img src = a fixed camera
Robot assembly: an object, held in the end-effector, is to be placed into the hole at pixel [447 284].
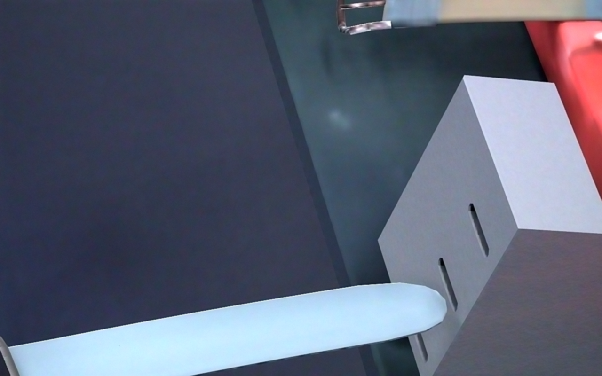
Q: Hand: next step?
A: Swing the object's tail end 11 degrees up in the image and 4 degrees away from the camera, pivoting on its leading end. Shift the object 5 mm up in the image and 9 mm away from the camera. Then push it straight in.
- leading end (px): x=443, y=302
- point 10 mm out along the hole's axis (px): x=416, y=283
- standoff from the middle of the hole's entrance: 5 mm
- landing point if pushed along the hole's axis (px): x=460, y=303
